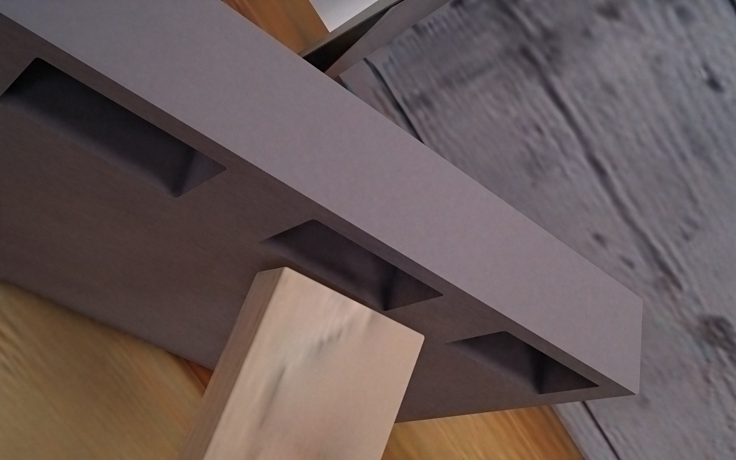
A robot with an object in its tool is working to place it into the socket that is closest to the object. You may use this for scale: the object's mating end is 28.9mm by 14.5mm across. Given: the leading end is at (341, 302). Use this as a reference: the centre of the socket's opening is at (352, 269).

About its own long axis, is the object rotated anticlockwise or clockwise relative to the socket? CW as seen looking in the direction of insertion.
Anticlockwise

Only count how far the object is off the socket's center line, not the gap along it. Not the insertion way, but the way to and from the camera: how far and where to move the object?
2 mm closer to the camera

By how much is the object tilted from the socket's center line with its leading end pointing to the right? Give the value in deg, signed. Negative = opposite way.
9

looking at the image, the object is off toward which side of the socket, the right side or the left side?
the left side

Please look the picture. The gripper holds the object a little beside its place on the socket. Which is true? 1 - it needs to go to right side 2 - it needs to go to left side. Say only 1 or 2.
1

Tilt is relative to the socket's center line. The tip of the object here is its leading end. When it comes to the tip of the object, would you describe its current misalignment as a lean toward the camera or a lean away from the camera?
Toward

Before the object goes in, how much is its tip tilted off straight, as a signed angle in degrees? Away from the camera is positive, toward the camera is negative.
-11°

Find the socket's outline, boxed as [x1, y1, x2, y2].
[257, 218, 444, 311]

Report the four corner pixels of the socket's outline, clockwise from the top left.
(257, 242), (313, 218), (444, 295), (384, 311)

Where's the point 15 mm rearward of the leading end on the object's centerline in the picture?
(309, 382)

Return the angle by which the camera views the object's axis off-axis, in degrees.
79

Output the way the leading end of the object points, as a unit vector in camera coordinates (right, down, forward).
[0.36, -0.89, 0.29]

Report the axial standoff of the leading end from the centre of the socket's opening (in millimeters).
6

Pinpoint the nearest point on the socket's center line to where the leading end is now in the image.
(345, 299)

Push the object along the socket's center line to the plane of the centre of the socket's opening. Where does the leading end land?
(348, 272)

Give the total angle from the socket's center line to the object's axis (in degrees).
14
